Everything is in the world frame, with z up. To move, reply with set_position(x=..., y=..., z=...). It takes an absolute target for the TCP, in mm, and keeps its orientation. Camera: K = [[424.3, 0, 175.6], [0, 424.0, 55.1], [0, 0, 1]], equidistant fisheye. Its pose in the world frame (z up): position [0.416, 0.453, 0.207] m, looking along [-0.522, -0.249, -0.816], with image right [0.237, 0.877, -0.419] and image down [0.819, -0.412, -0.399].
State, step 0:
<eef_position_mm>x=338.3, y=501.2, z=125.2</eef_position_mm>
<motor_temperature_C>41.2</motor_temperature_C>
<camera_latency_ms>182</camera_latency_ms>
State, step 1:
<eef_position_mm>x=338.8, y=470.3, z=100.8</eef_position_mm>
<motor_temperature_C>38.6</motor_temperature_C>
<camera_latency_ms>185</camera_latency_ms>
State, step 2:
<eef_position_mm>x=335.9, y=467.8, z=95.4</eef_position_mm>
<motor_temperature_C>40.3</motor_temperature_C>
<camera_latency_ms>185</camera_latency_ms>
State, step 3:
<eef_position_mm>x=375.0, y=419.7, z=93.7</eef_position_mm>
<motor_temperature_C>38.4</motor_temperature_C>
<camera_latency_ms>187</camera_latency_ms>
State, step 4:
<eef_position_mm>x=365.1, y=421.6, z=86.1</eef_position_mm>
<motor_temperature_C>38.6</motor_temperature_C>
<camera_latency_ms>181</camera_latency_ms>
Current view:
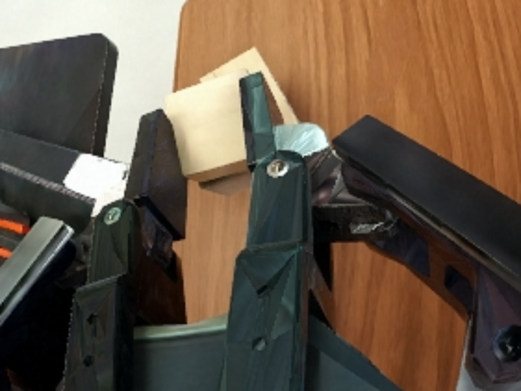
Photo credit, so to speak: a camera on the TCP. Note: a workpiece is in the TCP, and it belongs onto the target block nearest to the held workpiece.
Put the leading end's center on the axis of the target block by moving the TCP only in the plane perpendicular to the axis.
set_position(x=365.3, y=421.1, z=86.1)
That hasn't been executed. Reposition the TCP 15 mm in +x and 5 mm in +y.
set_position(x=380.1, y=426.6, z=86.1)
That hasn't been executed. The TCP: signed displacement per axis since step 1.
x=26.3, y=-48.7, z=-14.7
